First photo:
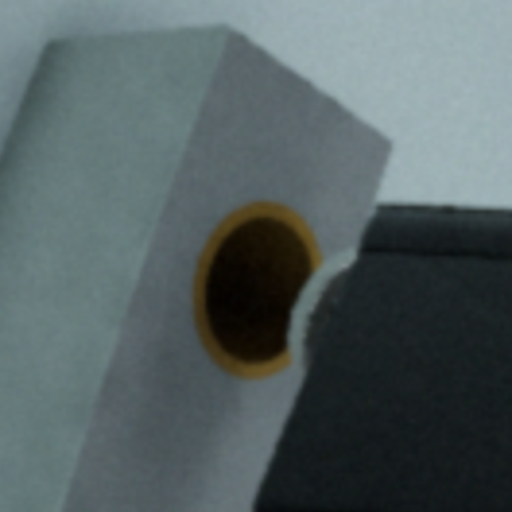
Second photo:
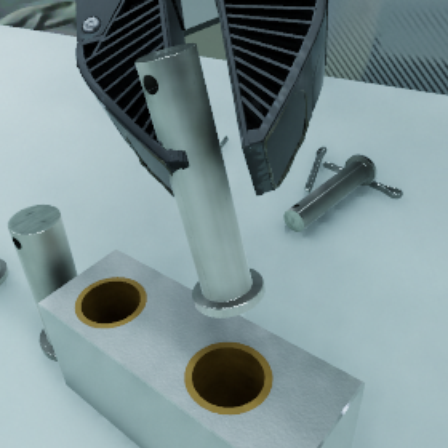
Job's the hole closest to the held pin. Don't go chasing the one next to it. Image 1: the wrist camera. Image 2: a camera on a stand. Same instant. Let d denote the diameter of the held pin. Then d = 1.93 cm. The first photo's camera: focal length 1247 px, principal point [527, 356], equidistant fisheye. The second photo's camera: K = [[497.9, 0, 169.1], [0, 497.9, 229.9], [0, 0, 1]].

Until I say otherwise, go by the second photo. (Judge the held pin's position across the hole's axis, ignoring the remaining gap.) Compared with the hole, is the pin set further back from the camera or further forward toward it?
Further back

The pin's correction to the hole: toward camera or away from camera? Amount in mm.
Toward camera, 7 mm.

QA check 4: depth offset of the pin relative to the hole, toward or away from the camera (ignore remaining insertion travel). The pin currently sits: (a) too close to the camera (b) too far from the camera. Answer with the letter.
b

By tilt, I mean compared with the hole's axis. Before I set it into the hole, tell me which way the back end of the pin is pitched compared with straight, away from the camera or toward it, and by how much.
Away from the camera by 8.2°

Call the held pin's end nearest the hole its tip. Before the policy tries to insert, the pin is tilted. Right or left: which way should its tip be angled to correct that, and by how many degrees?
Left, 10.3 degrees

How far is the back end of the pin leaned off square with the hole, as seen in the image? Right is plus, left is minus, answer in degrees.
-10.3°

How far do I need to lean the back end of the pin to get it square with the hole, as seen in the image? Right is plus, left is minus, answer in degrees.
10.3°

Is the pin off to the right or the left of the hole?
It's off to the right.
